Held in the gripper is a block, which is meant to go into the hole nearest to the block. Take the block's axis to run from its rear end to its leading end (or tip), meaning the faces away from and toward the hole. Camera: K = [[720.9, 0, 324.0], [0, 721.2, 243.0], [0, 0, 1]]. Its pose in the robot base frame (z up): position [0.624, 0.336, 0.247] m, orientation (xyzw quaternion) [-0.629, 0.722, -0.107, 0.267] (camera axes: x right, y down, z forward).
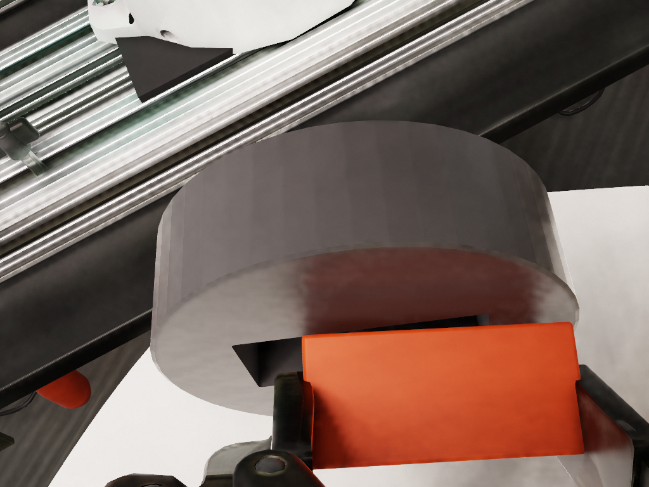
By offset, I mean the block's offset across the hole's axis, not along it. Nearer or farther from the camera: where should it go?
farther
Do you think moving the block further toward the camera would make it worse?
Yes
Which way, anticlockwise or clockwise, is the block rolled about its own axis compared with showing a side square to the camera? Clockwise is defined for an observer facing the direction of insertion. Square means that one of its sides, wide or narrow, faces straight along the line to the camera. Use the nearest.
Clockwise
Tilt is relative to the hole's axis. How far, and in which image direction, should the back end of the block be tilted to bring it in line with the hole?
2.6° to the right
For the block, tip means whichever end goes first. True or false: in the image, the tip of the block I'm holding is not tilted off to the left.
True
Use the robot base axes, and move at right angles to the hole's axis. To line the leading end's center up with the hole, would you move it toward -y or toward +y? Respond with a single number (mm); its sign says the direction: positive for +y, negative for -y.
18
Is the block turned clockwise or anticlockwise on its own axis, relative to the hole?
Clockwise
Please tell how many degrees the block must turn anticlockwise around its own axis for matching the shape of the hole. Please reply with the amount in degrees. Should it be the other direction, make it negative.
9.1
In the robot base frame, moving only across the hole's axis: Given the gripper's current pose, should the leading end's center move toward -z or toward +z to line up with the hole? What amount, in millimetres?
-z, 14 mm
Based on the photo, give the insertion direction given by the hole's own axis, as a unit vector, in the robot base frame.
[1.00, 0.00, 0.00]
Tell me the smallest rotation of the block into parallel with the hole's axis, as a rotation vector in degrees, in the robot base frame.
[0, 15, 4]
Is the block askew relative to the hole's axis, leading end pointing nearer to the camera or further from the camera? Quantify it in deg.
Nearer, 15.8 deg
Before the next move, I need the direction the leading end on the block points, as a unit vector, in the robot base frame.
[0.96, -0.08, 0.26]
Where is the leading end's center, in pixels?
(428, 336)
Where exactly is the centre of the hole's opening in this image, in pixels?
(364, 353)
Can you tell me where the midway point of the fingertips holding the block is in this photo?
(427, 397)
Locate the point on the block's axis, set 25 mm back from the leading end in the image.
(438, 447)
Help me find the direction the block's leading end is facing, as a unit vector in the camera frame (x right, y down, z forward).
[-0.05, -0.96, 0.27]
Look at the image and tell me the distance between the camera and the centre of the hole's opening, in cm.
18.7 cm
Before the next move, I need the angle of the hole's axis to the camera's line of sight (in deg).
67.5 deg
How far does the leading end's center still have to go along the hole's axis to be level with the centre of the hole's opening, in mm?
4 mm
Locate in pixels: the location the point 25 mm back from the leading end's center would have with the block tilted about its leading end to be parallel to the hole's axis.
(444, 443)
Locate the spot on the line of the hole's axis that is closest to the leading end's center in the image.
(366, 368)
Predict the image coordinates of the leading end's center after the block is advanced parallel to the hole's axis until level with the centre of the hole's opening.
(425, 320)
